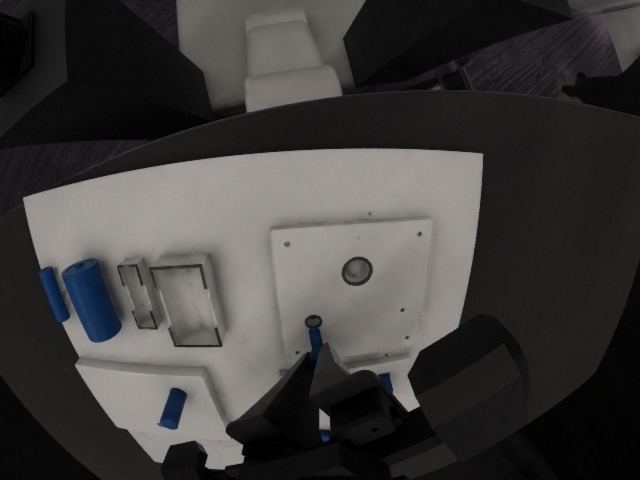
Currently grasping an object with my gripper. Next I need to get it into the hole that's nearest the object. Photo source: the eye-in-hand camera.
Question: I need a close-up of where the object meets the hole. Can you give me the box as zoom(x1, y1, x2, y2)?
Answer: zoom(260, 270, 360, 370)
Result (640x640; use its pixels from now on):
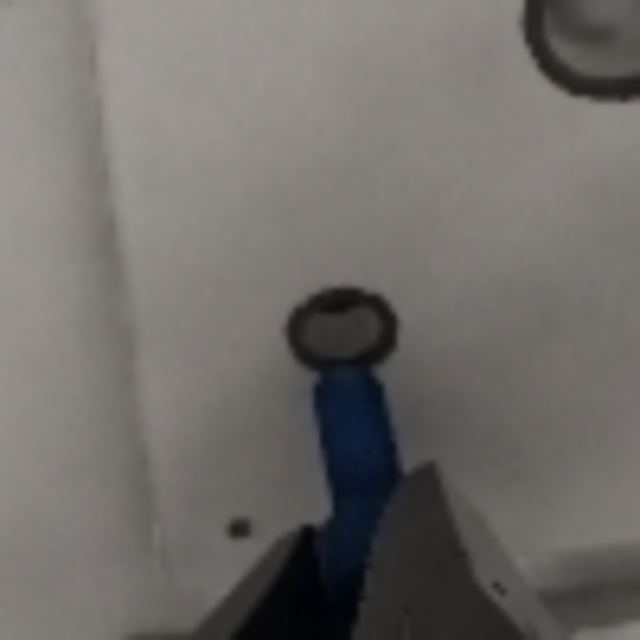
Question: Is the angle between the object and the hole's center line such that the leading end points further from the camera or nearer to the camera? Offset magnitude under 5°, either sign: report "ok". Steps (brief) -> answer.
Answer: If it were straight, the object would be seen about 38° from end-on
It's seen about 50° from end-on
Its back end leans 50 - 38 = 12° further from the camera, so its leading end points nearer to the camera
=> nearer
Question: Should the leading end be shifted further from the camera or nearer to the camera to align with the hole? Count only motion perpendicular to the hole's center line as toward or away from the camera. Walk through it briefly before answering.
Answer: Leading end at (347, 389), hole at (342, 332)
Gap along the axis ≈ 3.7 mm
Pushed straight in, it lands at (343, 369)
Its miss has a component of 36.7 px further from the camera
Scale that way ≈ 6.92 px/mm
Offset = 36.7 / 6.92 = 5.3 mm
=> nearer
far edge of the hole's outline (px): (348, 362)
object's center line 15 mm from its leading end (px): (368, 491)
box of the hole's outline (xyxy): [304, 301, 381, 363]
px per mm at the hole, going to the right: 8.8
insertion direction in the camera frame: [-0.12, -0.32, 0.94]
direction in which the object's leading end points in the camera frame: [-0.17, -0.50, 0.85]
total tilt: 12°
